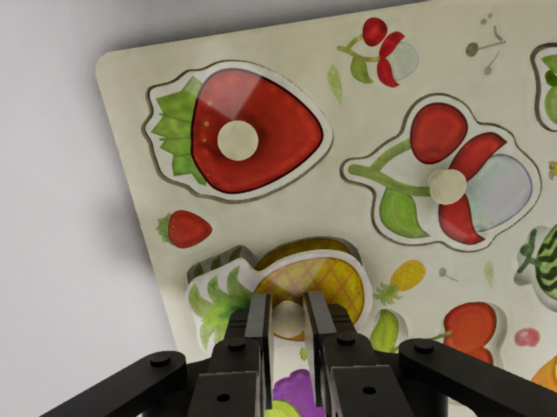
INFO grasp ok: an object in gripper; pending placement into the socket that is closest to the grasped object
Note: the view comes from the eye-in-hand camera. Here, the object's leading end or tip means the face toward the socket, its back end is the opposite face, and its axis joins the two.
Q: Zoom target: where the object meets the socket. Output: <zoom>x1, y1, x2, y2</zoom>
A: <zoom>110, 107, 420, 417</zoom>
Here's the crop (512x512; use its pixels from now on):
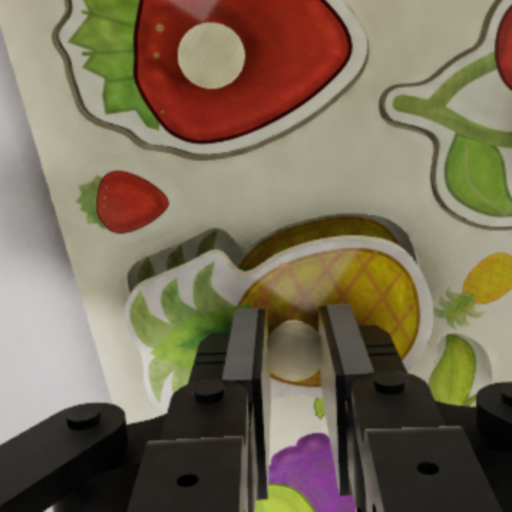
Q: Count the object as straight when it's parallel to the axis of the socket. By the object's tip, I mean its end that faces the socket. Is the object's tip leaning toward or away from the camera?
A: It's leaning away from the camera.
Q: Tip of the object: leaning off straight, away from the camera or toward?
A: Away
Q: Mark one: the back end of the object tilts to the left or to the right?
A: left
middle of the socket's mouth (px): (278, 296)
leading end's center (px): (281, 320)
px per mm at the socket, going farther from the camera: 3.6
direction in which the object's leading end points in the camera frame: [-0.01, -0.17, 0.99]
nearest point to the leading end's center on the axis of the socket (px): (281, 319)
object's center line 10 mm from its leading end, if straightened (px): (286, 346)
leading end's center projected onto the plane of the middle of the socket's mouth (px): (278, 297)
